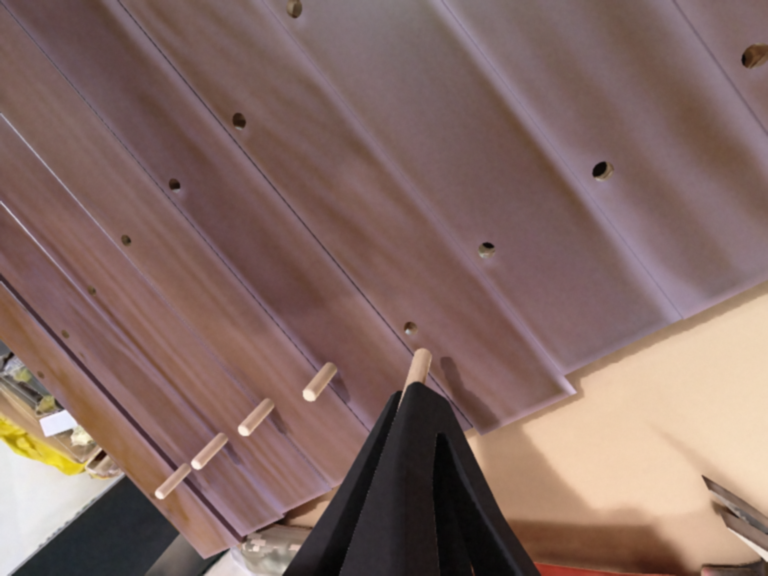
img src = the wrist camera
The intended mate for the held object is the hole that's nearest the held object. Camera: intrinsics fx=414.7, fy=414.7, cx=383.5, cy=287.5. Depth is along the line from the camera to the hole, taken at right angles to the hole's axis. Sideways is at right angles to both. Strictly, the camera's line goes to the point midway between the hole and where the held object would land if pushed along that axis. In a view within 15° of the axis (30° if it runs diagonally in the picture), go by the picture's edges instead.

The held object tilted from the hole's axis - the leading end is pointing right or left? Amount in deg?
Left, 6.3°

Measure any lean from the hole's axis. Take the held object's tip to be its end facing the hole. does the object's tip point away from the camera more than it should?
no

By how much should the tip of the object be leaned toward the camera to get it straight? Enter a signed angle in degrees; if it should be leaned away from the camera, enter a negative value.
-7.0°

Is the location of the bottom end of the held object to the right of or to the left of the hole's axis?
Right

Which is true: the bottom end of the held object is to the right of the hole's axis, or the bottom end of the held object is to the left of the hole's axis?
Right
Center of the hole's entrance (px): (410, 328)
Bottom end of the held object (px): (423, 354)
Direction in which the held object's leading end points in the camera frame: [0.25, -0.49, 0.83]
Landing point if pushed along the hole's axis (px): (433, 332)
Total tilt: 9.4°
